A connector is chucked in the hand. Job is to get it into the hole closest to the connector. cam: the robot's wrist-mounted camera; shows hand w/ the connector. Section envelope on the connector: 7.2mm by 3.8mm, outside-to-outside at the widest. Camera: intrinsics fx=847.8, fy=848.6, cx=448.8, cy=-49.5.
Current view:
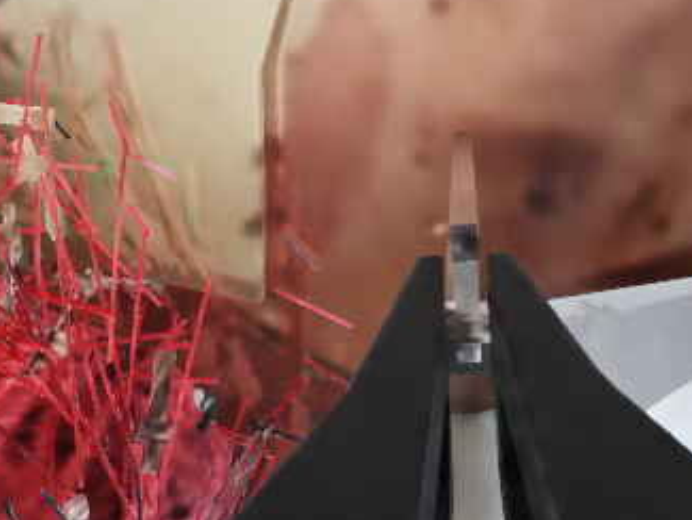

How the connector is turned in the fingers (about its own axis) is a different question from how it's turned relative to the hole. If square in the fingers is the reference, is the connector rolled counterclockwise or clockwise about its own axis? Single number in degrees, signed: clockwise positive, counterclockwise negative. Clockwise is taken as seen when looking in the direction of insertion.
1

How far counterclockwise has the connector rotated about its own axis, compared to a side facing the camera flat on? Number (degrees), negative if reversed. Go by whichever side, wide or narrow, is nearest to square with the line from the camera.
0

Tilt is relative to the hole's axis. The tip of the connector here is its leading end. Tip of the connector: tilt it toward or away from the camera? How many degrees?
Away, 2°

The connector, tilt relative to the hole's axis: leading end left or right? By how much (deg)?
0 degrees

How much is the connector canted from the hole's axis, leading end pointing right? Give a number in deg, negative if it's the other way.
0

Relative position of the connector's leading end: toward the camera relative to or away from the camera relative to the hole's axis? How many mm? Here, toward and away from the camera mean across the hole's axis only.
Toward, 2.3 mm
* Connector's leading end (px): [469, 358]
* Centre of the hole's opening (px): [465, 357]
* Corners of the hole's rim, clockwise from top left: [433, 342], [497, 340], [499, 373], [432, 374]
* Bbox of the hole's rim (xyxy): [432, 340, 499, 374]
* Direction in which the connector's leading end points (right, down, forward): [0.04, 0.94, 0.34]
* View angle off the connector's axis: 45 degrees
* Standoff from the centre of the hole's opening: 2.2 mm
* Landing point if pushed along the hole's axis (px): [469, 371]
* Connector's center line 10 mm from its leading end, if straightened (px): [467, 298]
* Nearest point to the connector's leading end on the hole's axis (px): [464, 344]
